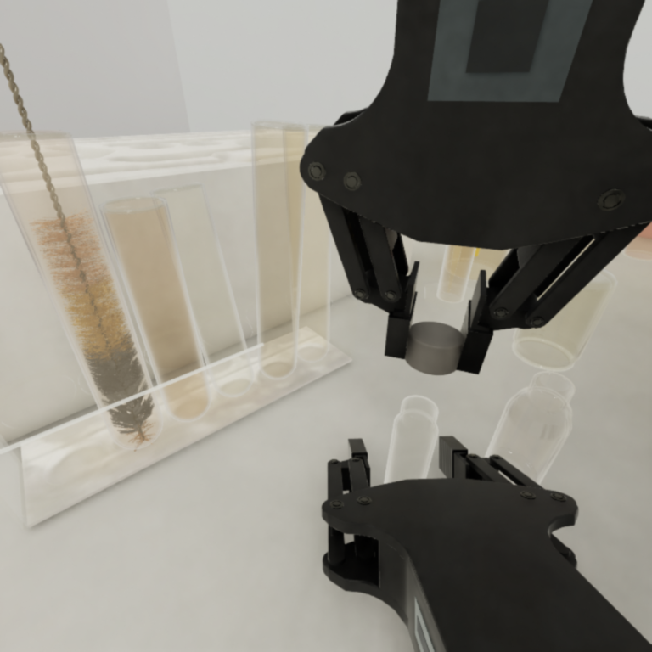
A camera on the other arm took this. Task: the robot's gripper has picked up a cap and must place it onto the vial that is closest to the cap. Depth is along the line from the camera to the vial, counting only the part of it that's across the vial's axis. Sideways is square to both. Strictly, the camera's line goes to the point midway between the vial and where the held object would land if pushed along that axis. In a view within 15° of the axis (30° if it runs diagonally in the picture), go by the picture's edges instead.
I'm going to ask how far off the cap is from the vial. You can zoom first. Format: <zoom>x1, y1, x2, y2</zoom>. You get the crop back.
<zoom>360, 300, 550, 490</zoom>
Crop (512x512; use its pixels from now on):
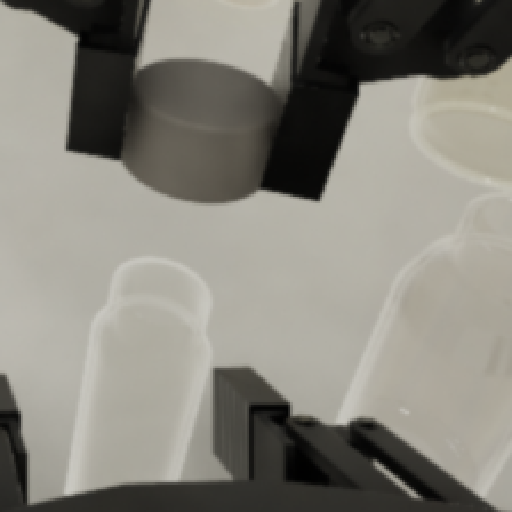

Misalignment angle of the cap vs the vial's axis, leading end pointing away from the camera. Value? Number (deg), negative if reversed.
-4.8

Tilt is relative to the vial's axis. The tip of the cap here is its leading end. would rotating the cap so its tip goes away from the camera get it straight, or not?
yes

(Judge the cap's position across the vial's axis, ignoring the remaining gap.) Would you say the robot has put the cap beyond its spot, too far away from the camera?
No

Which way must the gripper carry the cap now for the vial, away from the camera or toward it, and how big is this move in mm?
Away from the camera, 5.7 mm.

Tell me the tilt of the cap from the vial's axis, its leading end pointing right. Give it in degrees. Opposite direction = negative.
-0.3

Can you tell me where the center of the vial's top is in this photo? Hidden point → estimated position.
(162, 285)

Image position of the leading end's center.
(190, 164)

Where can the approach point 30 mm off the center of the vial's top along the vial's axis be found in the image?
(192, 138)

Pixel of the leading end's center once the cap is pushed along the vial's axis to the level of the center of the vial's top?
(160, 310)

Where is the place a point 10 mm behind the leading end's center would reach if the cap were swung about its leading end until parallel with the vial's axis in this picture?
(202, 106)

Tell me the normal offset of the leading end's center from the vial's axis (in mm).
5.7
